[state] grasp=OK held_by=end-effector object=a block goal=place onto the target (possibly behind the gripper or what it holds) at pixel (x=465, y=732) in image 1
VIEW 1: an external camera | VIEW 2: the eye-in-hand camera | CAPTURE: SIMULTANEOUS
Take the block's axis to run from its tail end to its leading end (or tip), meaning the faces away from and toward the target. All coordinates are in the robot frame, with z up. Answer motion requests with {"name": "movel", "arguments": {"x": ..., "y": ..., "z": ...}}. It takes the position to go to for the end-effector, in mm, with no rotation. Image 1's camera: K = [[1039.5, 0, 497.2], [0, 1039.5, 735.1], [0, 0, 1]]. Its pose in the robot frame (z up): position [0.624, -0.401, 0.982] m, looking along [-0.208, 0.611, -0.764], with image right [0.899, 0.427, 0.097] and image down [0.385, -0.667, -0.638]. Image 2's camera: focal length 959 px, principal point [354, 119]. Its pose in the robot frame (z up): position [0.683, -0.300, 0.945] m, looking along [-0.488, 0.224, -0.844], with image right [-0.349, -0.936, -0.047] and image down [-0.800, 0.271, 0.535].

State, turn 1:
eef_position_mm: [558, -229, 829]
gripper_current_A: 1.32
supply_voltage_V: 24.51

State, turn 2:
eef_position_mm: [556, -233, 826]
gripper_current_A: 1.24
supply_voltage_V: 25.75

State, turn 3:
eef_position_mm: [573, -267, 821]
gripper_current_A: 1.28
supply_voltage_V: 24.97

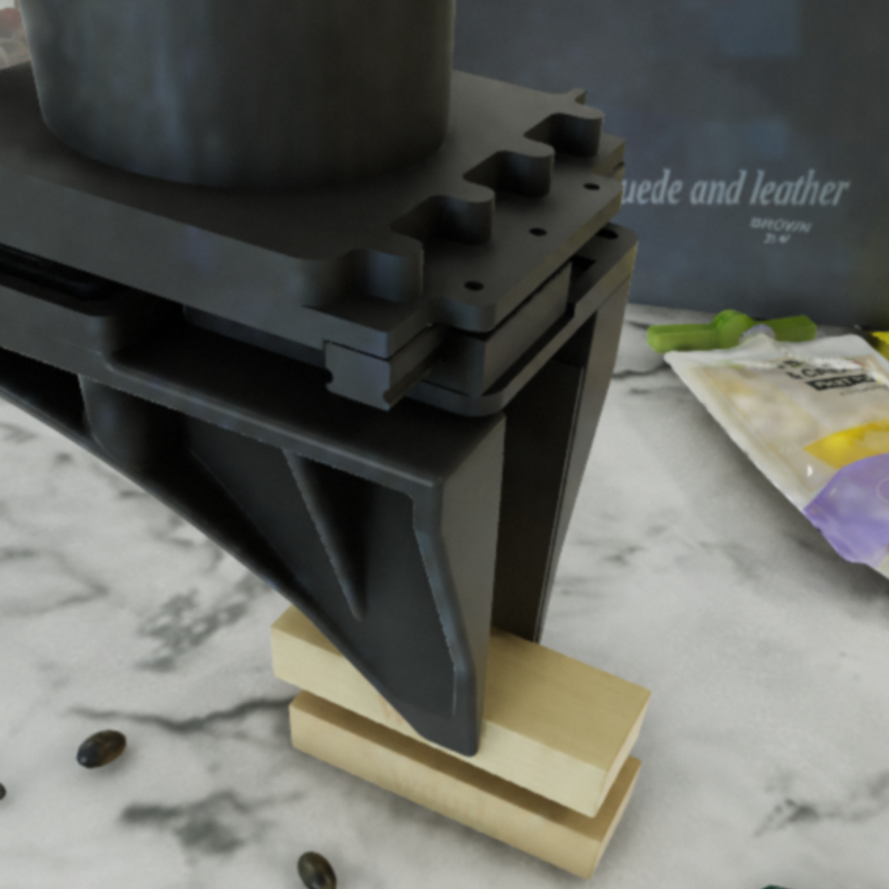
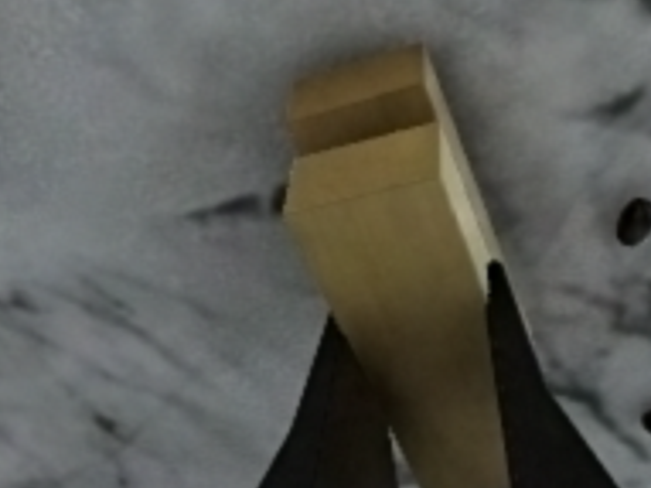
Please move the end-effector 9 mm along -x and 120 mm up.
{"name": "movel", "arguments": {"x": 564, "y": -267, "z": 941}}

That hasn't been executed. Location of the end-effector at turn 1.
[558, -229, 829]
